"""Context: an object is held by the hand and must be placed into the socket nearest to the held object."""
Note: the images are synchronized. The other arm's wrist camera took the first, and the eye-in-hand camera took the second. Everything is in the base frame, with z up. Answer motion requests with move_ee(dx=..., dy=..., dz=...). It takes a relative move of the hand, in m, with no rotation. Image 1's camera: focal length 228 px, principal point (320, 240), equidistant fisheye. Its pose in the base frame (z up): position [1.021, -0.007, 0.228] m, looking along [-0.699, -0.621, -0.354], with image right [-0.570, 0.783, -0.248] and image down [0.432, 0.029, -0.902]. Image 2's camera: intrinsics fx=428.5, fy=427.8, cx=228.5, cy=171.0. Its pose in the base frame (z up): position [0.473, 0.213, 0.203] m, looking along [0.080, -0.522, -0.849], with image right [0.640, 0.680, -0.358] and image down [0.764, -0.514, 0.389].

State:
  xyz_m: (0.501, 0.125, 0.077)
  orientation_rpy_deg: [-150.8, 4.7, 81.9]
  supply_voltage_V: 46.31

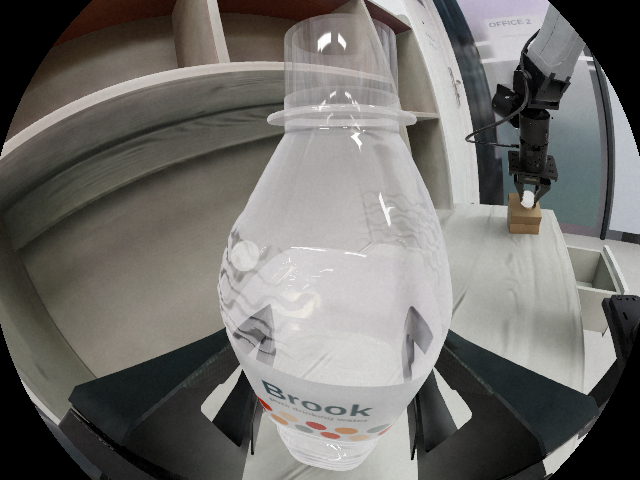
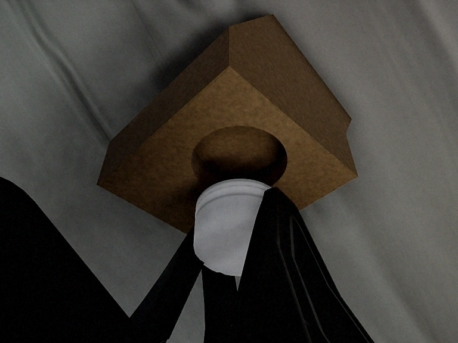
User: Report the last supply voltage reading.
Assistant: 46.31 V
